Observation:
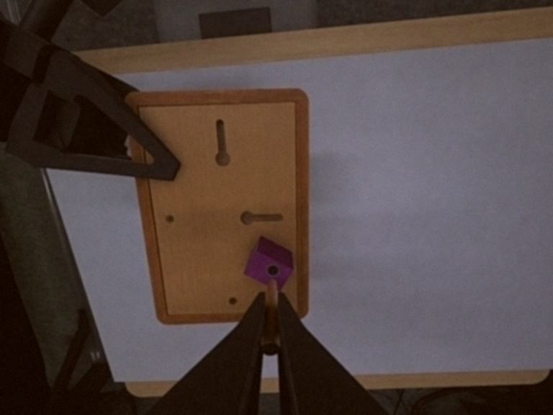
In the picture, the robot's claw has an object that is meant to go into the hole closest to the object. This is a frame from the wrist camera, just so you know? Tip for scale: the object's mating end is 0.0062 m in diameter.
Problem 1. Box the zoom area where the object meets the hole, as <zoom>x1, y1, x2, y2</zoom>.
<zoom>230, 240, 330, 340</zoom>
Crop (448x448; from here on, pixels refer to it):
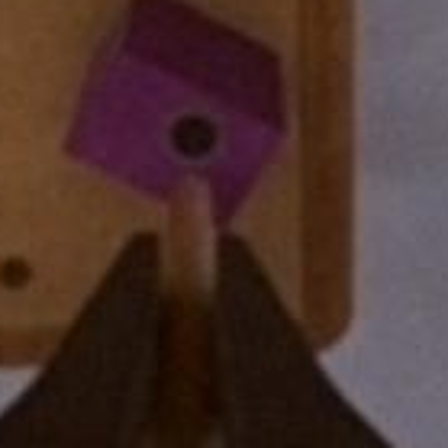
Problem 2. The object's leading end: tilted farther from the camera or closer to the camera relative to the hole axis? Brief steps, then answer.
If it were straight, the object would be seen about 33° from end-on
It's seen about 38° from end-on
Its back end leans 38 - 33 = 5° farther from the camera, so its leading end points closer to the camera
Answer: Closer
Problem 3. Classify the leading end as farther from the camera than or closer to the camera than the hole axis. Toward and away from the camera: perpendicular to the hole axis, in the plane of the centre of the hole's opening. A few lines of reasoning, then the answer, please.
Leading end at [189, 192], hole at [193, 136]
Gap along the axis ≈ 10.3 mm
Pushed straight in, it lands at [192, 149]
Its miss has a component of 12.9 px farther from the camera
Scale that way ≈ 6.48 px/mm
Offset = 12.9 / 6.48 = 2.0 mm
Answer: Farther
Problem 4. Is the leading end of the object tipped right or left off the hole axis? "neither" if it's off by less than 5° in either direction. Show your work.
Leading end at [189, 192]
30 mm back along its center line: [184, 387]
If it were straight, that would be at [177, 367]
The difference has a component of 8.8 px right
At about 10.09 px/mm, that's 8.8 / 10.09 = 0.9 mm
Its back end leans asin(0.9 / 30) = 2° that way, so its leading end points left
Answer: neither
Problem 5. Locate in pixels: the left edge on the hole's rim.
[168, 134]
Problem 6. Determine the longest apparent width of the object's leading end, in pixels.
40 px
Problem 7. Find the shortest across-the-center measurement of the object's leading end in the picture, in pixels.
33 px
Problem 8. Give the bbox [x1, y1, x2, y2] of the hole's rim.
[168, 113, 219, 159]
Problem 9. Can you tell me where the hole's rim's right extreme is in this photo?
[219, 138]
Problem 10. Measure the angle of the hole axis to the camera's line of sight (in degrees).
30°
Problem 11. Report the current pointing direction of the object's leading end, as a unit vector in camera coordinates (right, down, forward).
[0.00, -0.32, 0.95]
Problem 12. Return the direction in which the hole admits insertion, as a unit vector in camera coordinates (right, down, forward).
[0.02, -0.24, 0.97]
